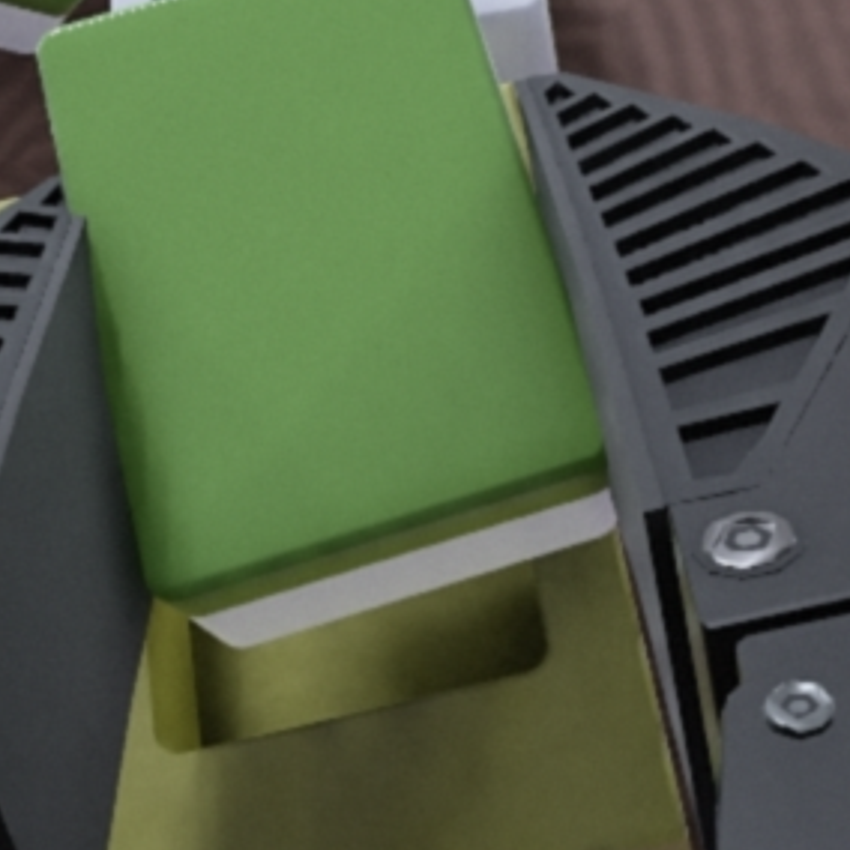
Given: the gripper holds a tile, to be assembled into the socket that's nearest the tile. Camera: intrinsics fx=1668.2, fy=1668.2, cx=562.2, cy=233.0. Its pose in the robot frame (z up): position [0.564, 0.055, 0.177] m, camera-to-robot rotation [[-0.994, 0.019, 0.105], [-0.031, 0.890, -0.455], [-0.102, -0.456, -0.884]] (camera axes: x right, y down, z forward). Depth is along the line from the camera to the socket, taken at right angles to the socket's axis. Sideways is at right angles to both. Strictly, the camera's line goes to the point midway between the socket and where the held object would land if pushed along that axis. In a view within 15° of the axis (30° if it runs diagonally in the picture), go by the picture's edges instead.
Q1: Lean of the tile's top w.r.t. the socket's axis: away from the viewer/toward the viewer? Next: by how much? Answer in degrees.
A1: Toward, 6°
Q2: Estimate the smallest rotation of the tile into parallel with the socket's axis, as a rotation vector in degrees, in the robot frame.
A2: [4, 3, 0]
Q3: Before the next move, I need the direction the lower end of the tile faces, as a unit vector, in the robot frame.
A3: [0.06, -0.08, -1.00]
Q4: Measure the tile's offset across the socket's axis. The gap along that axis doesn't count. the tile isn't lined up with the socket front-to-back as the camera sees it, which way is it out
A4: back, away from the camera
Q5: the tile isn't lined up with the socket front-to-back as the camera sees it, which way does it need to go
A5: forward, toward the camera
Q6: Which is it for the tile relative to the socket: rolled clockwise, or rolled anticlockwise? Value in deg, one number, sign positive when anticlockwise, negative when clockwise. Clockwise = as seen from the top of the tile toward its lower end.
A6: +5
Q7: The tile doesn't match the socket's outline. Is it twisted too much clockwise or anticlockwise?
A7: anticlockwise
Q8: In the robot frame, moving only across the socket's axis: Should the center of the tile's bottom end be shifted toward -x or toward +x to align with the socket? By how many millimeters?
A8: +x, 6.2 mm
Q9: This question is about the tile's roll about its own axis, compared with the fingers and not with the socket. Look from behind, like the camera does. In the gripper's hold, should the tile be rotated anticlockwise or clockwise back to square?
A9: It should be rotated clockwise by 5 degrees.
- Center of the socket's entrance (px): x=316, y=454
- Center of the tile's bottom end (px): x=357, y=335
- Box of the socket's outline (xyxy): [112, 190, 552, 759]
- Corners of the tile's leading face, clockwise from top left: x=116, y=158, x=470, y=55, x=624, y=532, x=227, y=657
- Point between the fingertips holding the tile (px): x=345, y=262
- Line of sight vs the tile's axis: 21°
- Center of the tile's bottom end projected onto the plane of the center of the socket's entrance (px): x=384, y=388
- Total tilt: 6°
